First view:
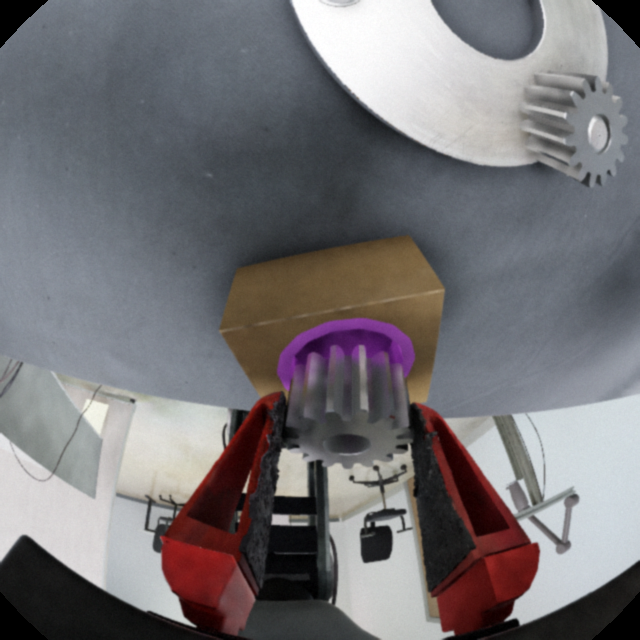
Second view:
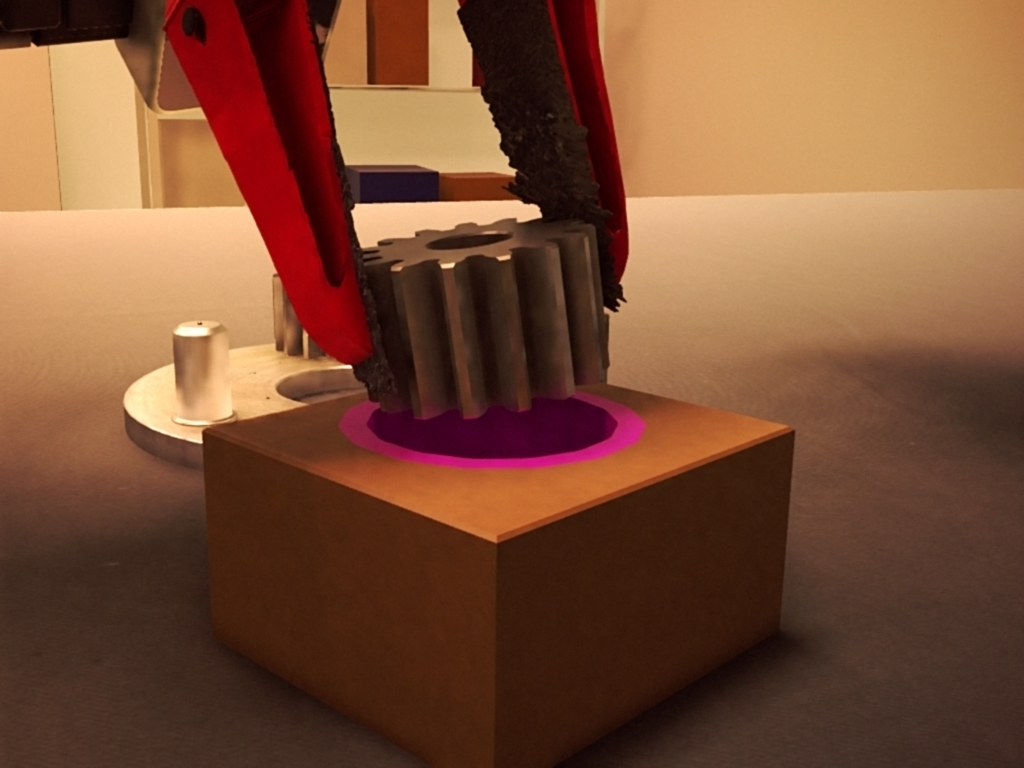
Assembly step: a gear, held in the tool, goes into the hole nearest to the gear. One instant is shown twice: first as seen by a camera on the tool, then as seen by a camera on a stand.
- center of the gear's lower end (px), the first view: (348, 384)
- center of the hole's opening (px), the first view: (347, 369)
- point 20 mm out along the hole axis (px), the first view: (354, 415)
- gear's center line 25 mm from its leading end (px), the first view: (347, 445)
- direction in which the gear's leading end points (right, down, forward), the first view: [0.08, -0.63, 0.77]
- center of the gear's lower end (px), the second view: (489, 380)
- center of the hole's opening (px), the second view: (492, 420)
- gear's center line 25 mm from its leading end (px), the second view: (469, 239)
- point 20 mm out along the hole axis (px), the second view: (493, 309)
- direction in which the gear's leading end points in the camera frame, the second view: [0.13, 0.95, 0.28]
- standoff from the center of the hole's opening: 7.3 mm
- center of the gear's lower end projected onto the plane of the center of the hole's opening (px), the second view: (488, 420)
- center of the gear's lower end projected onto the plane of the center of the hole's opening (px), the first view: (346, 369)
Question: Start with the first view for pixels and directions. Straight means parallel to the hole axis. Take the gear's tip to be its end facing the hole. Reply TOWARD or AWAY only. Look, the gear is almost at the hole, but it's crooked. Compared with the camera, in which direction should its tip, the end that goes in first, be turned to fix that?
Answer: TOWARD
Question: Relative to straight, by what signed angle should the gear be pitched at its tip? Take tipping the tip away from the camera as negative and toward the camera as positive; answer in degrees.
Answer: +4°
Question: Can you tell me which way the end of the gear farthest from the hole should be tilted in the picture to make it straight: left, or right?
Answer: Right
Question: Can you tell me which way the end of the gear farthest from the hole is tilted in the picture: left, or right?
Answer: Left
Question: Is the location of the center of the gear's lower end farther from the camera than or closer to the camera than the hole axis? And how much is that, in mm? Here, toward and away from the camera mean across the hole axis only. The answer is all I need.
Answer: closer, 0.6 mm
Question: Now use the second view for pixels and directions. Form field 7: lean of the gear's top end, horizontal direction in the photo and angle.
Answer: Left, 8°
